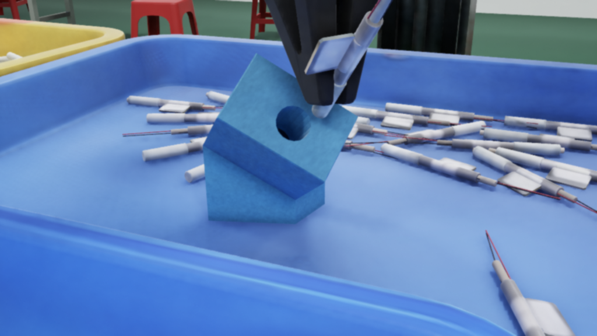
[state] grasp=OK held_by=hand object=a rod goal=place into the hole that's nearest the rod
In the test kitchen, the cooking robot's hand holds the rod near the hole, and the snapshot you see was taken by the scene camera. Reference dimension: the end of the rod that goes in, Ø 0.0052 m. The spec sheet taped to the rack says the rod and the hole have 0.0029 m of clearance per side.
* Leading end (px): (319, 111)
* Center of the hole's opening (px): (293, 123)
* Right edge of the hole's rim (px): (311, 124)
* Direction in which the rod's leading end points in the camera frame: [-0.22, 0.35, 0.91]
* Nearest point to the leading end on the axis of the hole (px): (296, 120)
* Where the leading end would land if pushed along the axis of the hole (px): (316, 114)
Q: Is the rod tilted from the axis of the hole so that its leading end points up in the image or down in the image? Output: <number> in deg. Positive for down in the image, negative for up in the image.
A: +8
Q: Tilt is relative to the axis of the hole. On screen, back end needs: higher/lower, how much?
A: Lower, 8°
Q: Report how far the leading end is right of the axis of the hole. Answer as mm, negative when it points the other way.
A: +7.3
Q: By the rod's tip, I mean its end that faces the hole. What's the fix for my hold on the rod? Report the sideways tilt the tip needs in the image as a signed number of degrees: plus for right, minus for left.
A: -3°
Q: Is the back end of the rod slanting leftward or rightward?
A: It slants leftward.
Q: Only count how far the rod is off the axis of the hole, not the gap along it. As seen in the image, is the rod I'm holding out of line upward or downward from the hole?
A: upward
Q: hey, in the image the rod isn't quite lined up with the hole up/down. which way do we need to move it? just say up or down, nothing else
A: down
